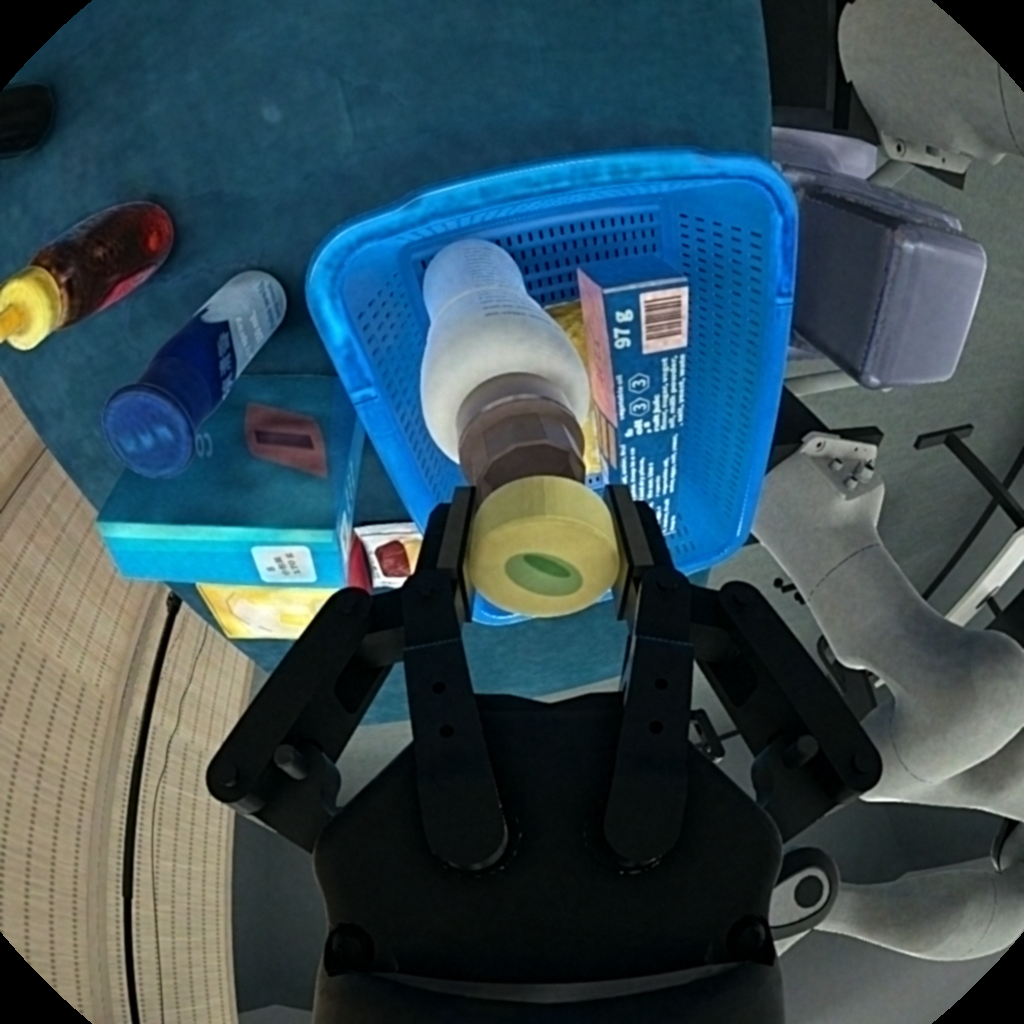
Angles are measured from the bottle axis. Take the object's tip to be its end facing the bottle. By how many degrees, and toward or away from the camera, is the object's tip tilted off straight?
5 degrees, away from the camera.
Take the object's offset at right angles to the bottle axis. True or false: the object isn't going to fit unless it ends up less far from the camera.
True
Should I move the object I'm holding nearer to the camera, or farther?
I should move it nearer.
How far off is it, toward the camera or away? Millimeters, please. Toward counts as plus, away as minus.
-5.7 mm
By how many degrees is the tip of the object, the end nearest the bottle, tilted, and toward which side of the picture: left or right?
9° to the right
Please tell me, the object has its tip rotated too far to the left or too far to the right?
Too far to the right.
